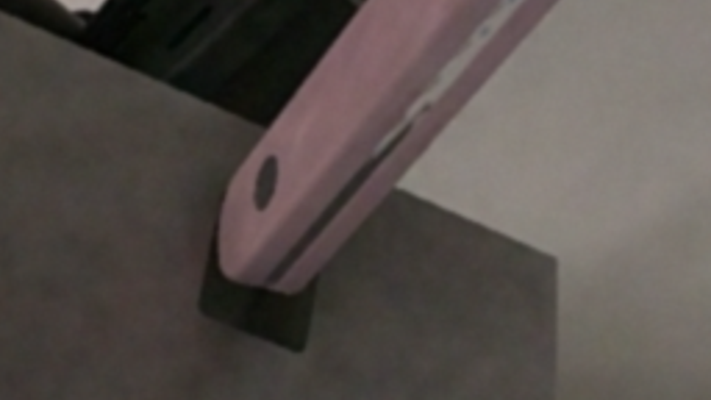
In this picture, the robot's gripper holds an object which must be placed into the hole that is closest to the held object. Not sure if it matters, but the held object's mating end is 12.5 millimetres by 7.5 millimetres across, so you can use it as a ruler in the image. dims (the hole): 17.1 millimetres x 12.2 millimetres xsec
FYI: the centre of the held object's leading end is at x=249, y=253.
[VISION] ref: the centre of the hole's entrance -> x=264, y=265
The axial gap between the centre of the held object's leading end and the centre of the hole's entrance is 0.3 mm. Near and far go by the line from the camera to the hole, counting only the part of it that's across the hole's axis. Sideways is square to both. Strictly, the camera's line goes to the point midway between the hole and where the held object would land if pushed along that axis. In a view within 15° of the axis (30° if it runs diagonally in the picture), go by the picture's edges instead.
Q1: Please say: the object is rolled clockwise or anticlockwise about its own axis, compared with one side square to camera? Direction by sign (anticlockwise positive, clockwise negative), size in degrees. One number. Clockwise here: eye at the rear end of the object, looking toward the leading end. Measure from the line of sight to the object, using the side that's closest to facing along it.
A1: 34

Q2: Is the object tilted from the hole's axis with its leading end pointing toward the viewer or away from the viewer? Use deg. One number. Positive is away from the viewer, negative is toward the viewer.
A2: 1

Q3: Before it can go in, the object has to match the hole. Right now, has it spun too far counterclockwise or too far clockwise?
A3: counterclockwise

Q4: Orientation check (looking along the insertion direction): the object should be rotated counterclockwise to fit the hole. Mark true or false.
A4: False

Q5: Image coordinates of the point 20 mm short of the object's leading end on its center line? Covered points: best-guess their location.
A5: x=338, y=144

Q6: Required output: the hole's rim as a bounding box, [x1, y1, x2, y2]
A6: [194, 180, 326, 356]

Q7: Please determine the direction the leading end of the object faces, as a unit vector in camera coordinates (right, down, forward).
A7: [-0.44, 0.59, 0.68]

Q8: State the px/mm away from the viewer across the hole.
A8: 7.4

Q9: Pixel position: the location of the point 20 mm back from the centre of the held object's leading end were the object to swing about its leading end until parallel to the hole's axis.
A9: x=339, y=143

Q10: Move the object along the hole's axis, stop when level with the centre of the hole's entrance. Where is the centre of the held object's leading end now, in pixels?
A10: x=248, y=255
